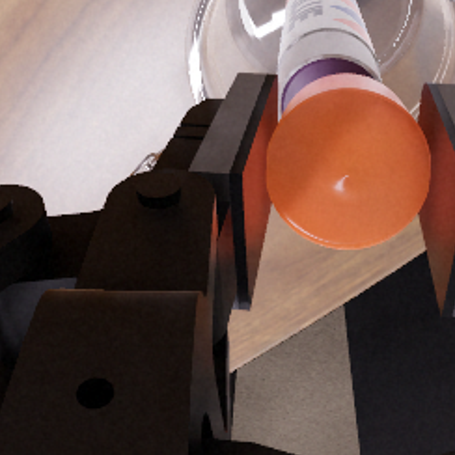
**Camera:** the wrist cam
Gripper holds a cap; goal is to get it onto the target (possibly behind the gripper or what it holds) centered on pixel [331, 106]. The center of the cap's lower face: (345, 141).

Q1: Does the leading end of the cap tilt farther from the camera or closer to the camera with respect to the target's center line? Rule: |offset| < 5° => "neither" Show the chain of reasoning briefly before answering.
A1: Leading end at (345, 141)
20 mm back along its center line: (347, 166)
If it were straight, that would be at (353, 195)
The difference has a component of 27.4 px closer to the camera
At about 5.12 px/mm, that's 27.4 / 5.12 = 5.4 mm
Its back end leans asin(5.4 / 20) = 16° that way, so its leading end points farther from the camera
Final answer: farther
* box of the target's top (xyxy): [276, 54, 386, 155]
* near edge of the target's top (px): (324, 54)
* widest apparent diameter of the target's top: 111 px
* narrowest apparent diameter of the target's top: 101 px
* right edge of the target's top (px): (386, 99)
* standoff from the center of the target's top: 16.6 mm
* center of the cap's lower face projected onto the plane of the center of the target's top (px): (340, 108)
